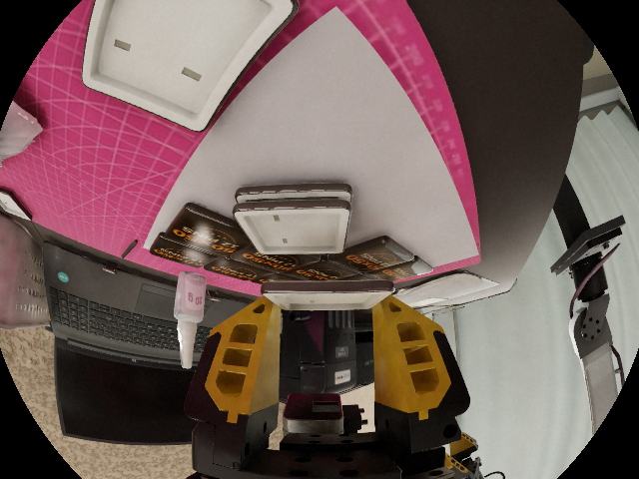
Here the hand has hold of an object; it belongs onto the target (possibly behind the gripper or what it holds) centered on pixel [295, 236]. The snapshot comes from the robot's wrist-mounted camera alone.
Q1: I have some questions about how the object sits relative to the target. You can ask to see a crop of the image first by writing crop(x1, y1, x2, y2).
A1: crop(180, 90, 490, 400)
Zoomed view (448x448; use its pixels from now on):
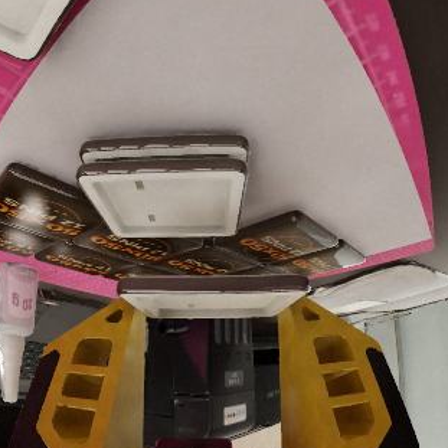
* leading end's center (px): [212, 289]
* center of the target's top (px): [167, 211]
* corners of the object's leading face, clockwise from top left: [121, 270], [304, 268], [272, 300], [151, 301]
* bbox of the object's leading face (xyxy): [121, 268, 304, 301]
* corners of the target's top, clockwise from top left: [69, 175], [251, 169], [237, 237], [114, 238]
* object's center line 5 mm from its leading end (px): [212, 305]
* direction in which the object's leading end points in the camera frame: [0.00, -0.91, 0.41]
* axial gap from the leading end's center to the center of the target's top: 26.0 mm
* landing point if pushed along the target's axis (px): [211, 215]
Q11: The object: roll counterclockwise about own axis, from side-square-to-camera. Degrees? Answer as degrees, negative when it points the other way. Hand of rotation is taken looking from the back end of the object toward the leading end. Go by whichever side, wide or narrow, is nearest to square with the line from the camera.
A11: -0.6
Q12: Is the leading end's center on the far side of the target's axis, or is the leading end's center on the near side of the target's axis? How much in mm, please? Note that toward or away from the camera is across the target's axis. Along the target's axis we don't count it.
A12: far side, 2.7 mm
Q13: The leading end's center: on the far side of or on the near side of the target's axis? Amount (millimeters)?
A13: far side, 2.7 mm
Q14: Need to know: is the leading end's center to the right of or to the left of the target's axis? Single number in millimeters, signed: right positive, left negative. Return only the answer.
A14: 14.8
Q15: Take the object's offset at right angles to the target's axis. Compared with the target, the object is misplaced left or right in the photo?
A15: Right
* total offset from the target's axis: 15.1 mm
